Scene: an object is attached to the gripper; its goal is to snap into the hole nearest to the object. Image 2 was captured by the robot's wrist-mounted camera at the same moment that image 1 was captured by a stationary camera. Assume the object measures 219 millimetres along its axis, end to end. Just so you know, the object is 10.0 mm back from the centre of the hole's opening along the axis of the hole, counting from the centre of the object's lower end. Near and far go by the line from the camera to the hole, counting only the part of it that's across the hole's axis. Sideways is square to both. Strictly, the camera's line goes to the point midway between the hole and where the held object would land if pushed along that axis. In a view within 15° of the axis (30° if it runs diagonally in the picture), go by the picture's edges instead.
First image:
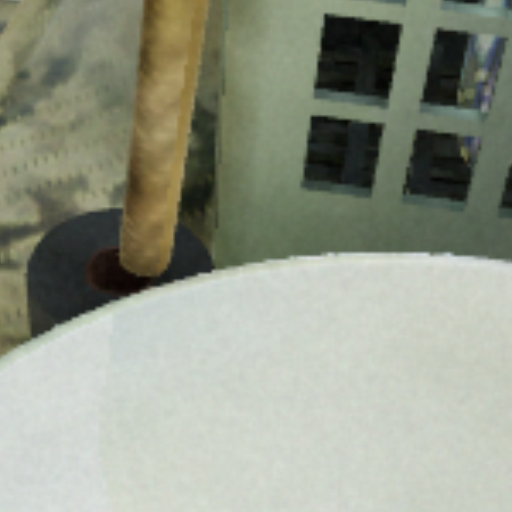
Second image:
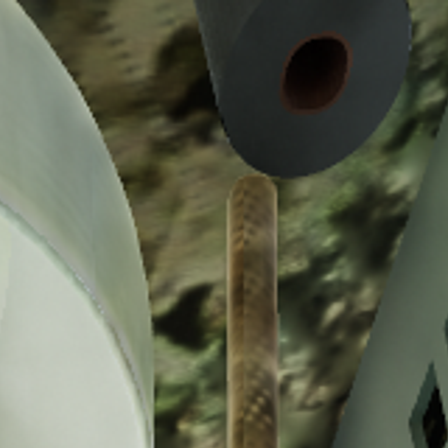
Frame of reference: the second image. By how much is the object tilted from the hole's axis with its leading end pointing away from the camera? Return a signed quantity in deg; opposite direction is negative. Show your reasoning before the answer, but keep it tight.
If it were straight, the object would be seen about 42° from end-on
It's seen about 43° from end-on
Its back end leans 43 - 42 = 1° away from the camera, so its leading end points towards the camera
Answer: -1
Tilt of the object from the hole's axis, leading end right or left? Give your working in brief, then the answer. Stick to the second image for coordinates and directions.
Leading end at (252, 193)
20 mm back along its center line: (252, 366)
If it were straight, that would be at (288, 350)
The difference has a component of 39.3 px left
At about 10.11 px/mm, that's 39.3 / 10.11 = 3.9 mm
Its back end leans asin(3.9 / 20) = 11° that way, so its leading end points right
Answer: right
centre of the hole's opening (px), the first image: (121, 270)
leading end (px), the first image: (144, 258)
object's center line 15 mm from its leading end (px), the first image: (156, 161)
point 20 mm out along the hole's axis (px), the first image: (120, 123)
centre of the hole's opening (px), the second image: (315, 74)
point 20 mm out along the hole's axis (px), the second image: (352, 231)
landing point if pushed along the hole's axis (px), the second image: (234, 116)
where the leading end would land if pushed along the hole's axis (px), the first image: (143, 327)
